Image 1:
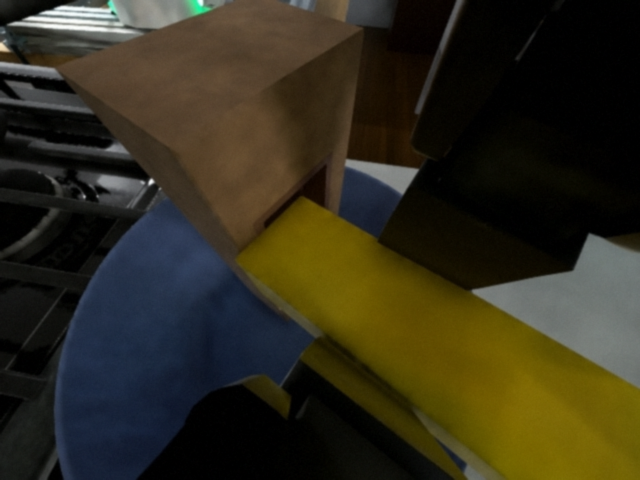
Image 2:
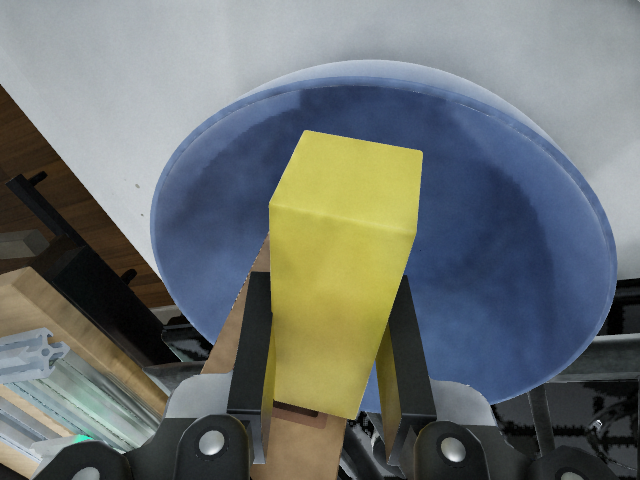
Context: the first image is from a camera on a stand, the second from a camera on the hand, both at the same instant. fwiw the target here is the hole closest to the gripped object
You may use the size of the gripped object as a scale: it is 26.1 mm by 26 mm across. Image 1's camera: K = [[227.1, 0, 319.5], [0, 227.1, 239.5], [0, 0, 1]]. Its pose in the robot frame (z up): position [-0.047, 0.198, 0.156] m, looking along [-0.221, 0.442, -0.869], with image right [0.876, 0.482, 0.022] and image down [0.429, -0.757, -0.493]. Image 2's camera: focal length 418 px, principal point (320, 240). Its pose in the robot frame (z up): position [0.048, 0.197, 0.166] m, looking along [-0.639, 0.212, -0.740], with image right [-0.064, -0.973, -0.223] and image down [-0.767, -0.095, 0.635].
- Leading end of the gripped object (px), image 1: (279, 247)
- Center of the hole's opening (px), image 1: (300, 218)
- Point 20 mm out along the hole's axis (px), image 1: (350, 250)
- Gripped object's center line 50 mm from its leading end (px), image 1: (430, 354)
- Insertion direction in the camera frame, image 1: [-0.79, -0.54, 0.28]
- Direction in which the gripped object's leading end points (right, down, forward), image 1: [-0.79, -0.50, 0.34]
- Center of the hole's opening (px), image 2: (285, 368)
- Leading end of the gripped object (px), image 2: (322, 372)
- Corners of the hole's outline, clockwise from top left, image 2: (258, 325), (334, 343), (317, 418), (230, 396)
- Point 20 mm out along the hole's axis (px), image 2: (287, 332)
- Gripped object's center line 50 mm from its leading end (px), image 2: (337, 275)
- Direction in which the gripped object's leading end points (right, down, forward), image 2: [-0.07, 0.70, 0.71]
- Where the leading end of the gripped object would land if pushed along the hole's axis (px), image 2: (322, 374)
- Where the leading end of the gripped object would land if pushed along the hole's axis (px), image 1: (275, 244)
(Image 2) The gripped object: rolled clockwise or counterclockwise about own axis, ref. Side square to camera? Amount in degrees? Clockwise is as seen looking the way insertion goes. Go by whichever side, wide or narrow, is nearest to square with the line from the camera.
Clockwise, 4°
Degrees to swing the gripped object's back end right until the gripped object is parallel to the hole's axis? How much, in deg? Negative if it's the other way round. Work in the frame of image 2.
0
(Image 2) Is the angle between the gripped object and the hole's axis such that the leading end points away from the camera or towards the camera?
Away
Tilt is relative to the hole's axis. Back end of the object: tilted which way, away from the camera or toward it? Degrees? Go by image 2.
Toward the camera, 4°
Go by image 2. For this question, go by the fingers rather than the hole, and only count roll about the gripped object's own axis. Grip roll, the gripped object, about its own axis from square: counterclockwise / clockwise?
Clockwise
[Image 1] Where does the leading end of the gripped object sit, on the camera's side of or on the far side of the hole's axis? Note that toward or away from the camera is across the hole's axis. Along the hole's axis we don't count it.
Camera's side
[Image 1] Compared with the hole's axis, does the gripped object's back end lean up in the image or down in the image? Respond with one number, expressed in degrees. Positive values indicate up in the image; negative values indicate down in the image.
1
